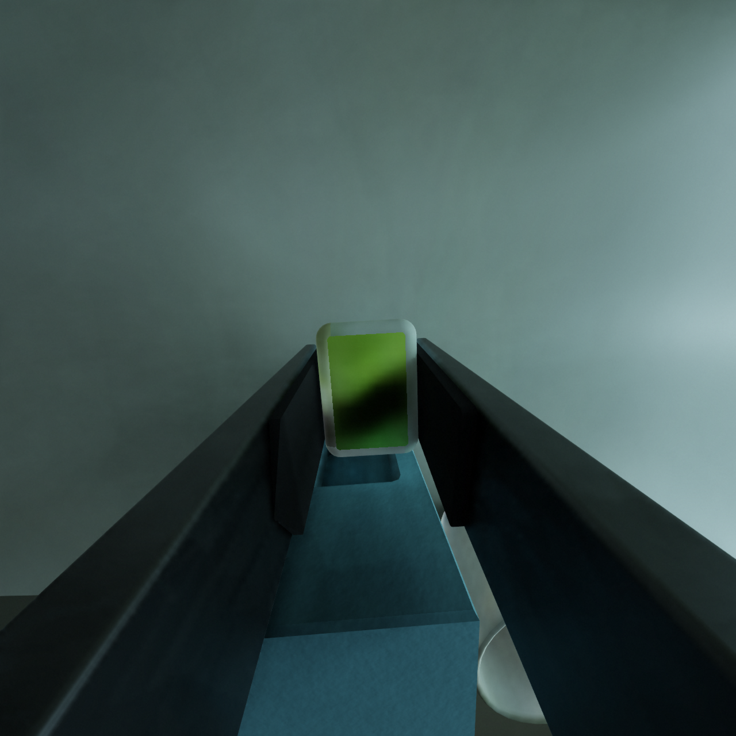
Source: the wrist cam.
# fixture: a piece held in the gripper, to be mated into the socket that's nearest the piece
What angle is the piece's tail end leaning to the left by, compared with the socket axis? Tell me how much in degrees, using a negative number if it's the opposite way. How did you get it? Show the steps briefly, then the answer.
Leading end at (370, 422)
30 mm back along its center line: (366, 354)
If it were straight, that would be at (366, 354)
The difference has a component of 0.4 px to the right
At about 2.42 px/mm, that's 0.4 / 2.42 = 0.2 mm
Its tail end leans asin(0.2 / 30) = 0° that way
So: 0
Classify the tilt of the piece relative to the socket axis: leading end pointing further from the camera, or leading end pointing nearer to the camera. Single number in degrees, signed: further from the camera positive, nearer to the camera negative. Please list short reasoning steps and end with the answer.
If it were straight, the piece would be seen about 66° from end-on
It's seen about 67° from end-on
Its tail end leans 67 - 66 = 1° further from the camera, so its leading end points nearer to the camera
So: -1
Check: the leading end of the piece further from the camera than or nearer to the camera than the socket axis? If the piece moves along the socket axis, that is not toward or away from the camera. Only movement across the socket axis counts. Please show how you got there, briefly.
Leading end at (370, 422), socket at (352, 438)
Gap along the axis ≈ 9.8 mm
Pushed straight in, it lands at (371, 442)
Its miss has a component of 5.6 px nearer to the camera
Scale that way ≈ 1.08 px/mm
Offset = 5.6 / 1.08 = 5.2 mm
So: nearer
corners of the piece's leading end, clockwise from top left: (343, 402), (393, 399), (415, 455), (330, 460)
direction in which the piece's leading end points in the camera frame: [0.06, 0.98, 0.18]
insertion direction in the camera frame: [0.06, 0.98, 0.21]
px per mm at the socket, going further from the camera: 1.0
